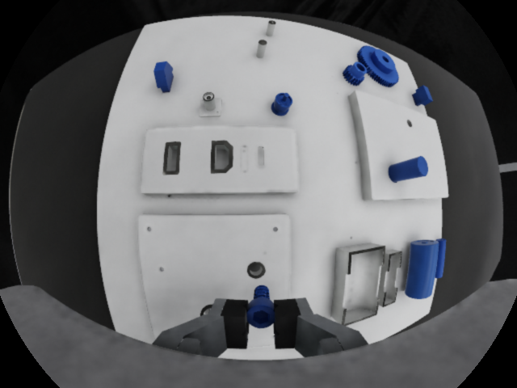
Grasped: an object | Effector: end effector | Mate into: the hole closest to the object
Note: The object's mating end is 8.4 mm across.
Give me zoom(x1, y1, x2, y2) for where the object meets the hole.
zoom(220, 250, 320, 350)
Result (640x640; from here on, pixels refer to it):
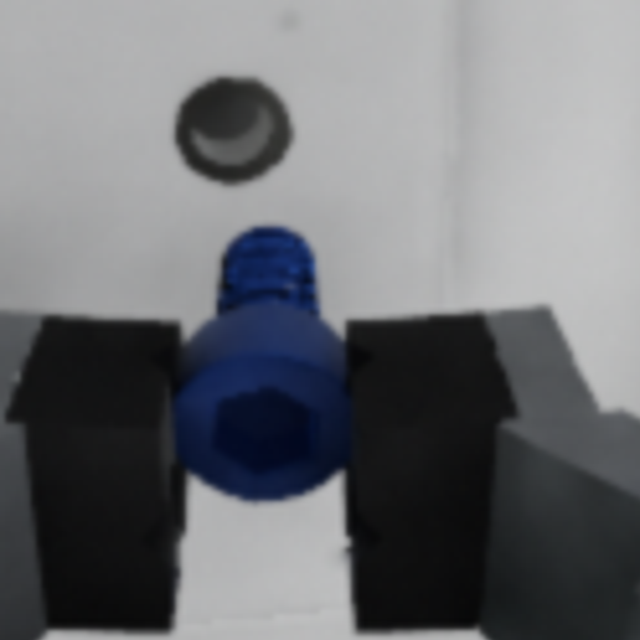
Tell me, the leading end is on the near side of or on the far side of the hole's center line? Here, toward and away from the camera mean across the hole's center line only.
Far side
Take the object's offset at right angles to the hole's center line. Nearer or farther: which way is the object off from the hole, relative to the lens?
Farther
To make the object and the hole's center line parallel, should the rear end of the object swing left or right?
Right
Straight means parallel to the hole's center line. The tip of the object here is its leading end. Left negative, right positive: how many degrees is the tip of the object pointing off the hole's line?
9°
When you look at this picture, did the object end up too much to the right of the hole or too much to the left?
left
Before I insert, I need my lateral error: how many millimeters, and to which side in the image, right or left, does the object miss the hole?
1 mm, left
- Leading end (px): (268, 264)
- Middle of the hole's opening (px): (233, 131)
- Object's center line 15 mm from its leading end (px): (266, 341)
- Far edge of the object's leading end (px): (283, 303)
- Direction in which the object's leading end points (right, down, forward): [0.03, 0.08, 1.00]
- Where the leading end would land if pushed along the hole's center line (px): (231, 164)
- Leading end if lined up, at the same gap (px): (270, 225)
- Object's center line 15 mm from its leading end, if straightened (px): (296, 338)
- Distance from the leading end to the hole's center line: 4 mm
